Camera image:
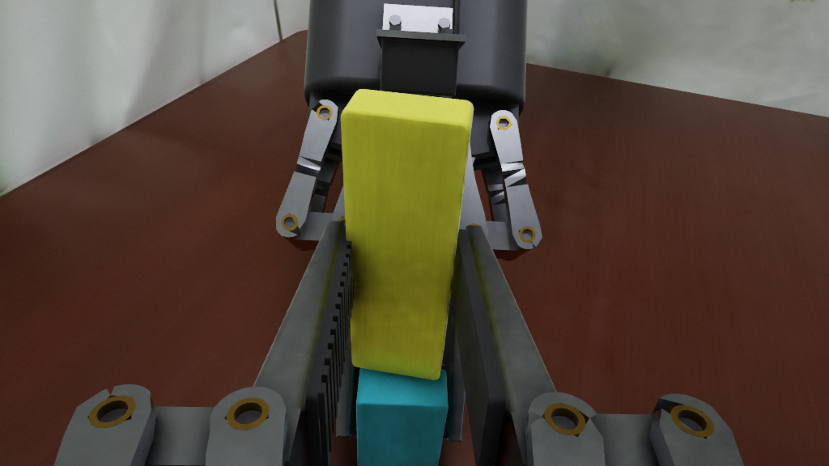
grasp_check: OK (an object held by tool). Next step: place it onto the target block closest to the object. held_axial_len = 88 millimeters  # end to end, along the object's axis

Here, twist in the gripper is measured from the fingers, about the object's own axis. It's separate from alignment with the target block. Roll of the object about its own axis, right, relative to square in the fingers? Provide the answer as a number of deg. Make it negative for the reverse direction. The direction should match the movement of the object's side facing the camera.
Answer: -10

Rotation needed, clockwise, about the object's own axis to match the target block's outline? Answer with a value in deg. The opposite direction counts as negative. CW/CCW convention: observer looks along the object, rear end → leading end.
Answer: -10

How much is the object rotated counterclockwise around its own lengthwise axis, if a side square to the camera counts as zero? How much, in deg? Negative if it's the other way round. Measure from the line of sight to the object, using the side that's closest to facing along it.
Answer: -9

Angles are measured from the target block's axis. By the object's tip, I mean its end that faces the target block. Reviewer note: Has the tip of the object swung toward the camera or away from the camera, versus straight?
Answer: The tip has swung 2° toward the camera.

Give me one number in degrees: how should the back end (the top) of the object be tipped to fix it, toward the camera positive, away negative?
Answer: +2°

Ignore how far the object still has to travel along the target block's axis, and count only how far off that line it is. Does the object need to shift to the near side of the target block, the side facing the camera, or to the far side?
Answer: near

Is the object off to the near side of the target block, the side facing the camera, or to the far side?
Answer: far

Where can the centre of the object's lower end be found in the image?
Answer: (398, 358)

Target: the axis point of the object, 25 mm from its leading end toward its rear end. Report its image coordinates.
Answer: (401, 304)

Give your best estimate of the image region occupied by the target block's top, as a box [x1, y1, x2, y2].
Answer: [356, 364, 448, 406]

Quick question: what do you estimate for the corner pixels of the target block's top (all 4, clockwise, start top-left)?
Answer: (360, 364), (445, 367), (448, 406), (356, 404)

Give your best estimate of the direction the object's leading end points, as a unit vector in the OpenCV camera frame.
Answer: [-0.05, 0.79, 0.61]

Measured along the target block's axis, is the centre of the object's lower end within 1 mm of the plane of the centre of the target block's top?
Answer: Yes

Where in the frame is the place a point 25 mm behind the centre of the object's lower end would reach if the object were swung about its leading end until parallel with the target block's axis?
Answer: (401, 306)

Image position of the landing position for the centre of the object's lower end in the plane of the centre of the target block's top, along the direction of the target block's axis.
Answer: (398, 359)
